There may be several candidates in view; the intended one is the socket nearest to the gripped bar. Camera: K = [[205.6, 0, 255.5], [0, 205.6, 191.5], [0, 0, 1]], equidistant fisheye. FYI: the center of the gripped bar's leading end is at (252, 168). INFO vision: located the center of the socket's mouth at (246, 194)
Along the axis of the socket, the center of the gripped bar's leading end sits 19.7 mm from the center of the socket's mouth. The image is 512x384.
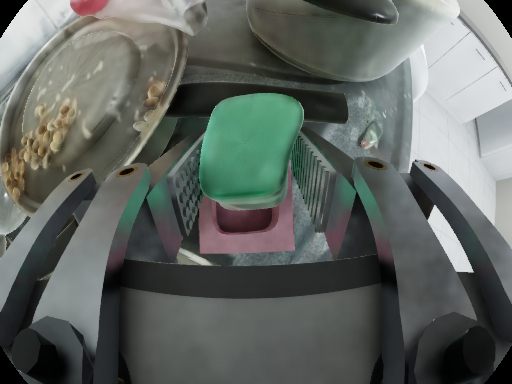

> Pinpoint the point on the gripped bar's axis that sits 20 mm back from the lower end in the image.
(251, 158)
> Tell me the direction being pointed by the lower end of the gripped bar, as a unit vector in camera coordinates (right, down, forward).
[-0.01, 0.11, 0.99]
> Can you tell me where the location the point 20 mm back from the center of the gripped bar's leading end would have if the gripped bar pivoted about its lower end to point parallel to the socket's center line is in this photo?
(255, 157)
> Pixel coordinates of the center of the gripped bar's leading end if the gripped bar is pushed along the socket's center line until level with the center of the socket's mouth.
(250, 176)
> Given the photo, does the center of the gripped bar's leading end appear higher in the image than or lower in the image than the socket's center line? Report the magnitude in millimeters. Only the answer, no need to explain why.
12.5 mm higher
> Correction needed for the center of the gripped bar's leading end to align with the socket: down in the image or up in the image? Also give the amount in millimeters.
12.5 mm down
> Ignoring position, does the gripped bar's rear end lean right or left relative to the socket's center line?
left
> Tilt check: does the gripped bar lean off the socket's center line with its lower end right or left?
right
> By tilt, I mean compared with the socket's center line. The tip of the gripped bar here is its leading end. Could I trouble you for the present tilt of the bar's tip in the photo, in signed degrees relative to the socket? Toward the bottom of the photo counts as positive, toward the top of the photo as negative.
-2°
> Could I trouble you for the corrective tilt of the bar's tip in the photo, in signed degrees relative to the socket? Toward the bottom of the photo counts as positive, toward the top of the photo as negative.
+2°
